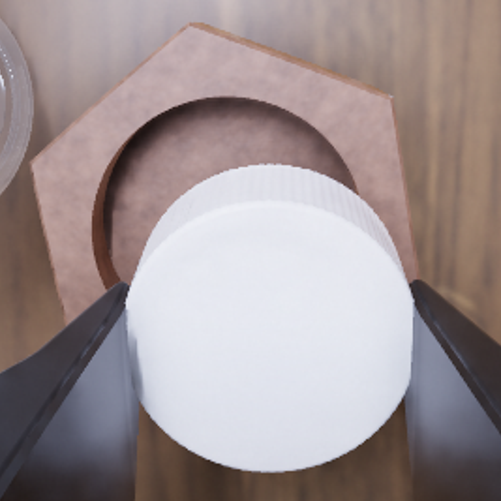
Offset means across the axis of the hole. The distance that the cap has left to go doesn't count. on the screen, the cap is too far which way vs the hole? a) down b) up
a
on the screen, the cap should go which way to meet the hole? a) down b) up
b
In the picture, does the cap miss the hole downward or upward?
It misses downward in the picture.
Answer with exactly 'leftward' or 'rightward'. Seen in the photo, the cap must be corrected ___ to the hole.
leftward
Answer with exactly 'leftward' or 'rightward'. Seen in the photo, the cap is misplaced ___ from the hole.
rightward
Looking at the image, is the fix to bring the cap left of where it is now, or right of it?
The fix is to bring it left.
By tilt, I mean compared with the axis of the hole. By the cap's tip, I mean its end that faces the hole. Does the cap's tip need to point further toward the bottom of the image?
Yes
